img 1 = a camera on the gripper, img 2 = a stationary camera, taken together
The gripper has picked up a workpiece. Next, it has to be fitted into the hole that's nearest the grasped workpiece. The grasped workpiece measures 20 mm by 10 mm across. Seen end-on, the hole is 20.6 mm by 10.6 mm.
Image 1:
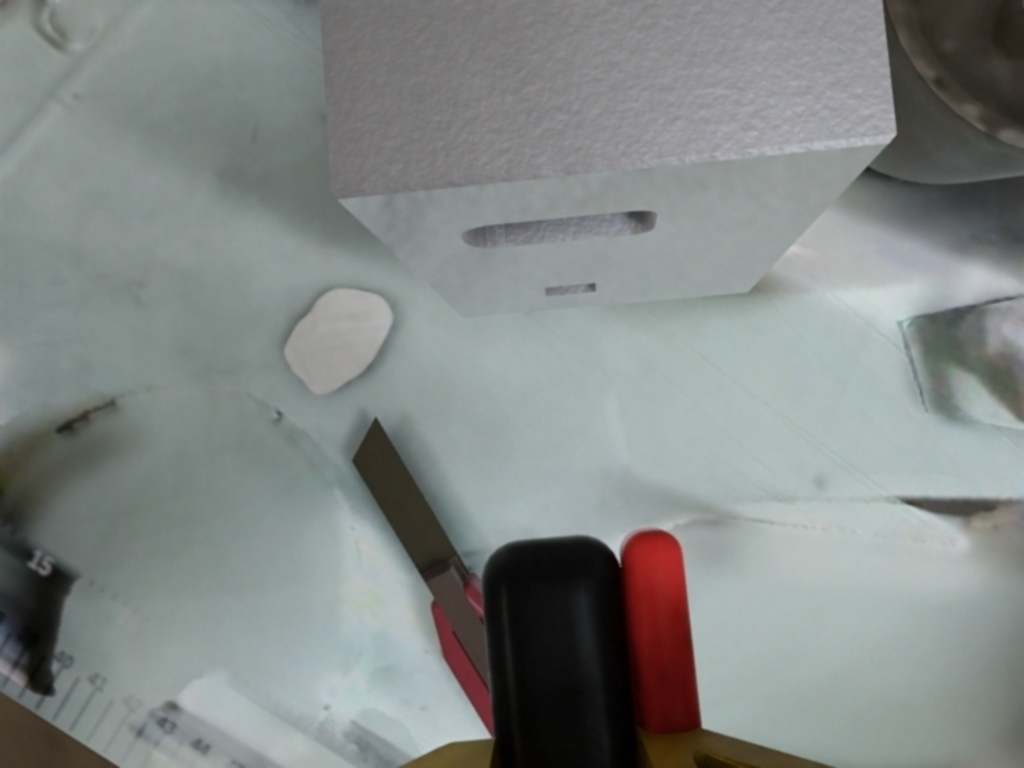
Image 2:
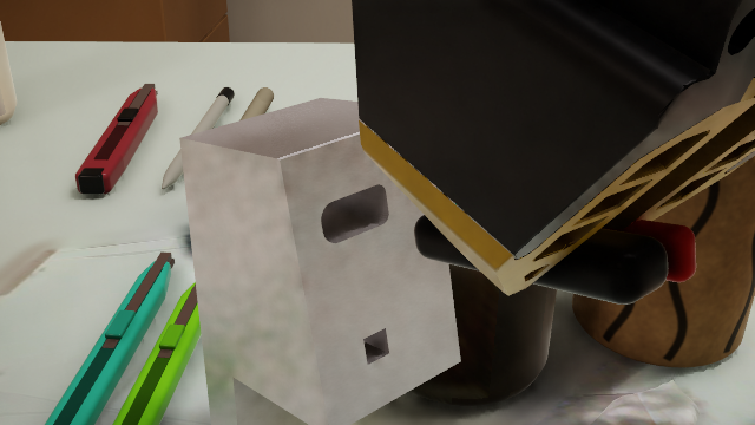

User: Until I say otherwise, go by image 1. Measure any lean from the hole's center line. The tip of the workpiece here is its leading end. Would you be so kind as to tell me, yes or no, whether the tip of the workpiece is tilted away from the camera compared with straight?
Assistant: Yes
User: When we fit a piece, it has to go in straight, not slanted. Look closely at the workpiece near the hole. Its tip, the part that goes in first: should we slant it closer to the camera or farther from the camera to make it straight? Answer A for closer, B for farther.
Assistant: A
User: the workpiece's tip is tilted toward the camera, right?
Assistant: no
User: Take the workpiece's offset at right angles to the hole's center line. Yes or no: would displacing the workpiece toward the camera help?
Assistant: No
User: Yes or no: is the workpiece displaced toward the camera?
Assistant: Yes
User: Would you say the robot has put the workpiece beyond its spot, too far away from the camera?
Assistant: No
